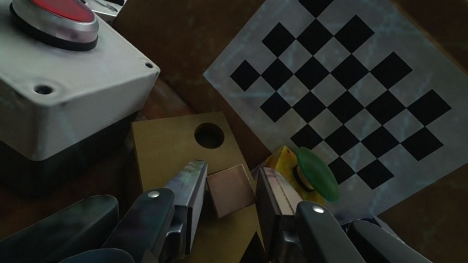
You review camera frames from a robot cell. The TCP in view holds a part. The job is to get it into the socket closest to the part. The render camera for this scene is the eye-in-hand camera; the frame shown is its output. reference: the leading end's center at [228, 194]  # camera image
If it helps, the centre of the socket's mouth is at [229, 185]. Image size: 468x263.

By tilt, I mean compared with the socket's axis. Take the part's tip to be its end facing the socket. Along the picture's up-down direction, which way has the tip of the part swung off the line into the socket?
Upward

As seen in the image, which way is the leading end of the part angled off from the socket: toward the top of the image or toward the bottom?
top

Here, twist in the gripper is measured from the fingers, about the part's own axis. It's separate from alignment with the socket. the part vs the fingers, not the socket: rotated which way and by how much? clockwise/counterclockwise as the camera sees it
counterclockwise, 26°

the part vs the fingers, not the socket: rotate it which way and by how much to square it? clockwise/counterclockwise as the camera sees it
clockwise, 26°

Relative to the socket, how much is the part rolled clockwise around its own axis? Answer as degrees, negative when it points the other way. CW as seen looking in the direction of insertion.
0

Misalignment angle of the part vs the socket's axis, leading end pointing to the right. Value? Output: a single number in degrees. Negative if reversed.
13

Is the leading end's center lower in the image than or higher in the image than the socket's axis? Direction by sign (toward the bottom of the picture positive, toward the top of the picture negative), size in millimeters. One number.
6

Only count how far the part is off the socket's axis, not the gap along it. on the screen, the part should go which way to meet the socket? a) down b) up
b
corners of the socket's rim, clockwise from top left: [207, 174], [237, 165], [251, 197], [219, 210]
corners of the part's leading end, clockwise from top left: [206, 184], [238, 172], [251, 205], [218, 219]
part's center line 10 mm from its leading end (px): [229, 192]
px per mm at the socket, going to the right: 1.6
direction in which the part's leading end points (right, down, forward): [-0.09, 0.45, 0.89]
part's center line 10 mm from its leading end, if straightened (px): [234, 189]
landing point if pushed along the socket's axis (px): [226, 196]
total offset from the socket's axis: 7 mm
